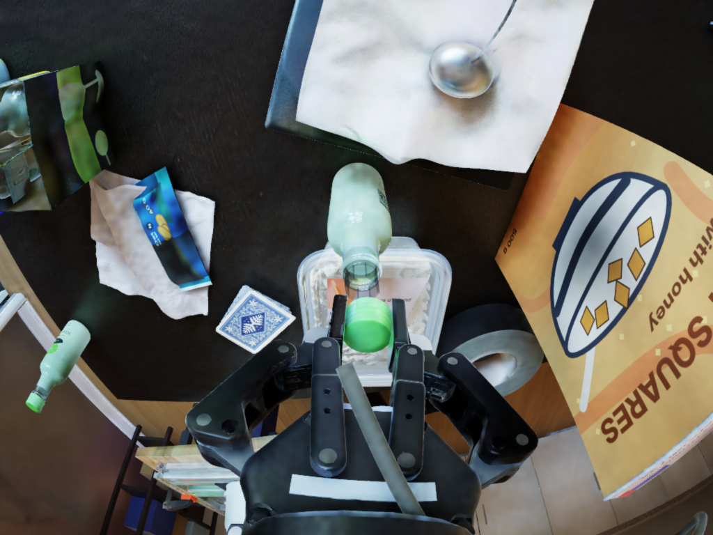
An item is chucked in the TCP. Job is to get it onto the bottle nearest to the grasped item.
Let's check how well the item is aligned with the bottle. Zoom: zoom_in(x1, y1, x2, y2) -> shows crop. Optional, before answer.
zoom_in(310, 250, 420, 360)
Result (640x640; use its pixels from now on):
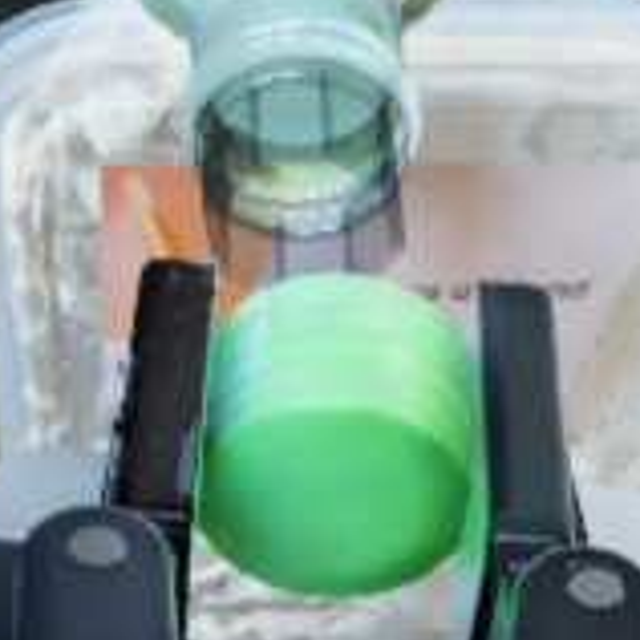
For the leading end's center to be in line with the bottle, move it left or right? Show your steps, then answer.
Leading end at (339, 374), bottle at (305, 229)
Gap along the axis ≈ 13.7 mm
Pushed straight on, it lands at (334, 282)
Its miss has a component of 26.2 px right
Scale that way ≈ 10.07 px/mm
Offset = 26.2 / 10.07 = 2.6 mm
Final answer: Left
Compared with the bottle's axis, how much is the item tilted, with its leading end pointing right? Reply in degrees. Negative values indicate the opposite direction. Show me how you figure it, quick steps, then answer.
Leading end at (339, 374)
10 mm back along its center line: (335, 448)
If it were straight, that would be at (343, 447)
The difference has a component of 8.5 px left
At about 10.92 px/mm, that's 8.5 / 10.92 = 0.8 mm
Its back end leans asin(0.8 / 10) = 5° that way, so its leading end points right
Final answer: +5
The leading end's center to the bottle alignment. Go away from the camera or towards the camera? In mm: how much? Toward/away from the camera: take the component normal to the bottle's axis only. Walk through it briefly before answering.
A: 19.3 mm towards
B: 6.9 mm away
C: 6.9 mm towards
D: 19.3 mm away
Leading end at (339, 374), bottle at (305, 229)
Gap along the axis ≈ 13.7 mm
Pushed straight on, it lands at (334, 282)
Its miss has a component of 53.9 px away from the camera
Scale that way ≈ 7.77 px/mm
Offset = 53.9 / 7.77 = 6.9 mm
Final answer: C
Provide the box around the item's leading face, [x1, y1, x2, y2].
[205, 271, 474, 468]
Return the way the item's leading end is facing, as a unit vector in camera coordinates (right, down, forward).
[0.06, -0.58, 0.81]
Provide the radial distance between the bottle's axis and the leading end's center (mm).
7.4 mm
